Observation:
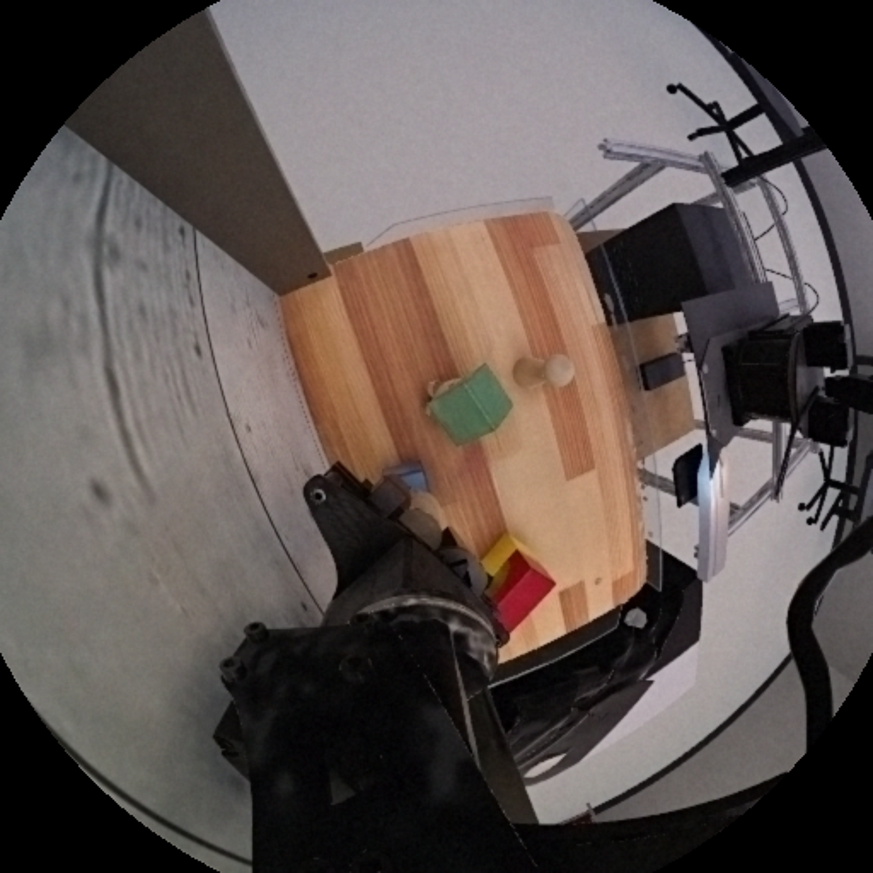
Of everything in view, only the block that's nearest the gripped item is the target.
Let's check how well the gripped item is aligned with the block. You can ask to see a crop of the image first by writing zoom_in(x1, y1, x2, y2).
zoom_in(290, 440, 470, 620)
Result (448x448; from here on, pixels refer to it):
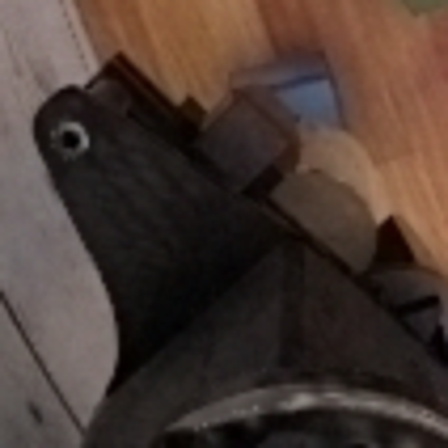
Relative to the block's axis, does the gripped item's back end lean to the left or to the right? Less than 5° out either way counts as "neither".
left
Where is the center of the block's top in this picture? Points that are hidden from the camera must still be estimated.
[293, 138]
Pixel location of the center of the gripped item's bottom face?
[310, 181]
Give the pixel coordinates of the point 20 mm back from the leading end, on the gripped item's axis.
[304, 218]
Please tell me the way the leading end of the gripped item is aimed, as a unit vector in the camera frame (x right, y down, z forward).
[0.00, -0.16, 0.99]
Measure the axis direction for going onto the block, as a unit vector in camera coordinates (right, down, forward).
[-0.14, -0.15, 0.98]
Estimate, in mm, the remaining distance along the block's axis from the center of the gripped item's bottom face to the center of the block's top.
Can't tell exactly from this far: probably 11 to 34 mm. A closer look would settle it.
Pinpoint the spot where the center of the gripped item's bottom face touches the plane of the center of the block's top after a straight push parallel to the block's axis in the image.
[301, 140]
